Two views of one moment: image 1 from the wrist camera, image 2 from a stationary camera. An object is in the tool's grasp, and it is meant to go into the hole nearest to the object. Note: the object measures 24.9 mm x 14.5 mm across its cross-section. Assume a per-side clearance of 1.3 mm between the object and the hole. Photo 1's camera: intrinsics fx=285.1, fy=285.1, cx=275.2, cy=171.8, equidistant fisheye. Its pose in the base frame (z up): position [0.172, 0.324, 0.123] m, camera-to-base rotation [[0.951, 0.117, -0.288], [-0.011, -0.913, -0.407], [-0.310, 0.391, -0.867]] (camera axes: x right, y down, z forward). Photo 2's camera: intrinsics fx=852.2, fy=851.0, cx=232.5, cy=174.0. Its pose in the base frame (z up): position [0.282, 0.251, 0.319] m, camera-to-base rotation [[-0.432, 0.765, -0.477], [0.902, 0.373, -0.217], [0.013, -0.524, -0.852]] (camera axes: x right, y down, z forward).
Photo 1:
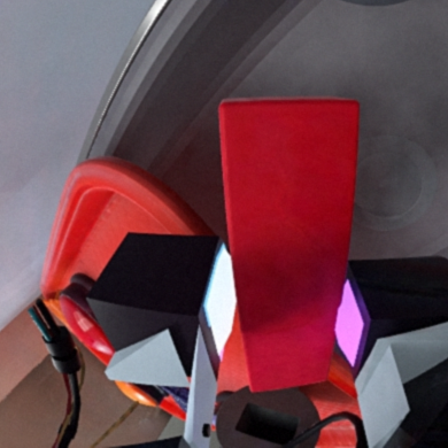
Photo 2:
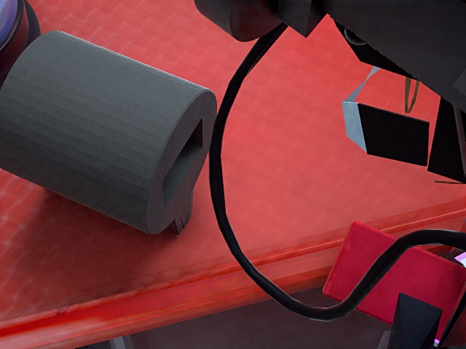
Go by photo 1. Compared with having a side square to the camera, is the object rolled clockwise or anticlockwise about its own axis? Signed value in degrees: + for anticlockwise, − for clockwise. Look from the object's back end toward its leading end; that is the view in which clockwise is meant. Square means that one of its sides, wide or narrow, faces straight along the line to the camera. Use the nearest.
11

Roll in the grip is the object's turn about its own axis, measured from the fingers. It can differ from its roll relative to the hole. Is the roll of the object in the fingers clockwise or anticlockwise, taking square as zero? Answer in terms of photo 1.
anticlockwise

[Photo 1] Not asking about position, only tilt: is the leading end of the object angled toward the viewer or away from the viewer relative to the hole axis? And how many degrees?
toward, 6°

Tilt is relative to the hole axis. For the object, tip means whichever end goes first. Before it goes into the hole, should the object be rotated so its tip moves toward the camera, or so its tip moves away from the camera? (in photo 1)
It should be rotated so its tip moves away from the camera.

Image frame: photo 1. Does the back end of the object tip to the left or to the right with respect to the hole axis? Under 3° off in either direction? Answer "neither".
neither

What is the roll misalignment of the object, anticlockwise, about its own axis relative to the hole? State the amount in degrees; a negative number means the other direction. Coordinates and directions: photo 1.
28

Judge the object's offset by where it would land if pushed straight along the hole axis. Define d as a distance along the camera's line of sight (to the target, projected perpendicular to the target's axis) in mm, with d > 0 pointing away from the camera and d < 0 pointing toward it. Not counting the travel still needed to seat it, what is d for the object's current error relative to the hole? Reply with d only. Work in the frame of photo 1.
3.9
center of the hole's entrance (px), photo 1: [267, 424]
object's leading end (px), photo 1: [285, 371]
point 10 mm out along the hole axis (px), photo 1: [267, 419]
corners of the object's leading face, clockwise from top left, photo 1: [246, 359], [316, 349], [328, 381], [250, 393]
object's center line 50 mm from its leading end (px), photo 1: [286, 251]
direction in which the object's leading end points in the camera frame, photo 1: [0.02, 0.95, 0.30]
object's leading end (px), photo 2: [337, 256]
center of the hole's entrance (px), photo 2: [183, 163]
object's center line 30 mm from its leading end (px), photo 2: [427, 296]
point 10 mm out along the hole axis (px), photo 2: [211, 174]
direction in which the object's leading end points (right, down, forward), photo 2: [-0.91, -0.39, 0.11]
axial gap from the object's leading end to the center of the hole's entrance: 56.8 mm
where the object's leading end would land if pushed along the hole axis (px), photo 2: [175, 188]
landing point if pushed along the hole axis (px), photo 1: [284, 417]

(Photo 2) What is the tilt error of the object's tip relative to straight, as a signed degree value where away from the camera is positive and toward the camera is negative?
-6°

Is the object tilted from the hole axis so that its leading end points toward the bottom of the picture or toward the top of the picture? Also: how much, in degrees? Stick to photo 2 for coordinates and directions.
up, 1°

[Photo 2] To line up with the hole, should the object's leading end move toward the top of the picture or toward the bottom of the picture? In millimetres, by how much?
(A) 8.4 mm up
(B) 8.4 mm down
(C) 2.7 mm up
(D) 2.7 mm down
A

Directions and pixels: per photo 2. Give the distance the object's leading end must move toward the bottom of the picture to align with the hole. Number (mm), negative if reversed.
-8.4
